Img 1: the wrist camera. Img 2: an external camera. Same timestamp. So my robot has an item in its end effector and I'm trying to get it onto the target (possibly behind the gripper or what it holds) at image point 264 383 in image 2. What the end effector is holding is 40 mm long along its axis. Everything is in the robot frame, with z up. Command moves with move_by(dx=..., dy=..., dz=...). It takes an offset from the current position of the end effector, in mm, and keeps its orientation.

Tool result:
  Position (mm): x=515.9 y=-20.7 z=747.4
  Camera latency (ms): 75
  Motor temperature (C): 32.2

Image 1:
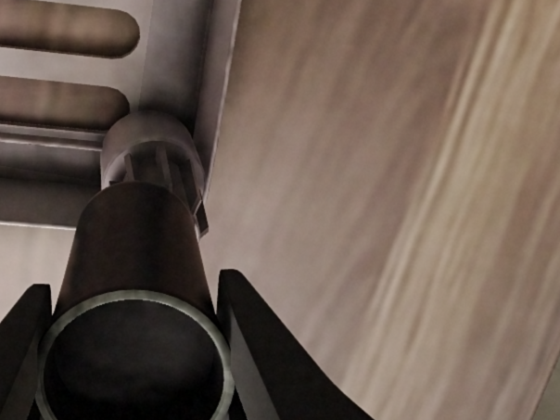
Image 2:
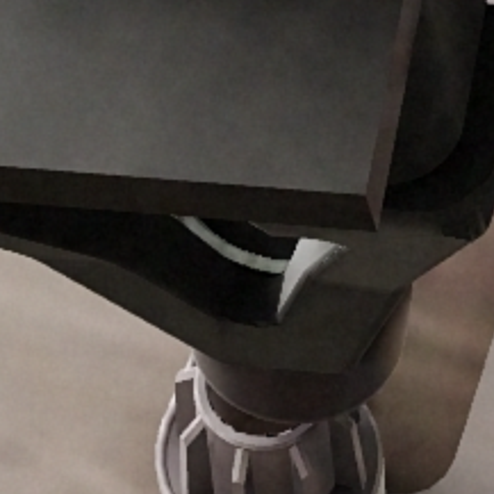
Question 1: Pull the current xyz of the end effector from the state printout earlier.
x=515.9 y=-20.7 z=747.4
